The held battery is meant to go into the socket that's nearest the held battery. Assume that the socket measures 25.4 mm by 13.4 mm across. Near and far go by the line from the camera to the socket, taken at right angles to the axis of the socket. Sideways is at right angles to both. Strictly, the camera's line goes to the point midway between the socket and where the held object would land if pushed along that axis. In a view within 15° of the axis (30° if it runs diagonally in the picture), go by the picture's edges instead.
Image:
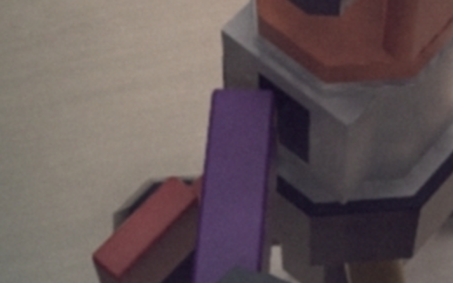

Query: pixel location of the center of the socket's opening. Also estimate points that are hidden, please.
(284, 120)

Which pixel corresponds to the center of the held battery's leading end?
(247, 117)

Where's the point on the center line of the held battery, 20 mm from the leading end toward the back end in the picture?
(238, 209)

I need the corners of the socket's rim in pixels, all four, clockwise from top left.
(256, 70), (310, 110), (309, 168), (260, 129)

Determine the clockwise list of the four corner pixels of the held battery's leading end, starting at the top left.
(211, 85), (275, 87), (279, 146), (220, 144)

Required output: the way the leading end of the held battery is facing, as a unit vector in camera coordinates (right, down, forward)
[0.02, -0.84, 0.54]

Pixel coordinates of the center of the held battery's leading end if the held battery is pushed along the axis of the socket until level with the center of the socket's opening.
(262, 101)

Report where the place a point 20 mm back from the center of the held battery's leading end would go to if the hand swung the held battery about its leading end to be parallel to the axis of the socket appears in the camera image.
(176, 188)

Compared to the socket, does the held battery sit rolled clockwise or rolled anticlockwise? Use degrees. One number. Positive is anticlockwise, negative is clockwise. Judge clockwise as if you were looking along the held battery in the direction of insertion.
+1.9

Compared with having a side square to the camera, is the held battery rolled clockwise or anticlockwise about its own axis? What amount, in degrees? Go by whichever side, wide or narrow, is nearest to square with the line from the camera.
5.7° anticlockwise

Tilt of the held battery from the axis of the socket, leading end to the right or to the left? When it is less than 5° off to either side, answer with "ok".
Left
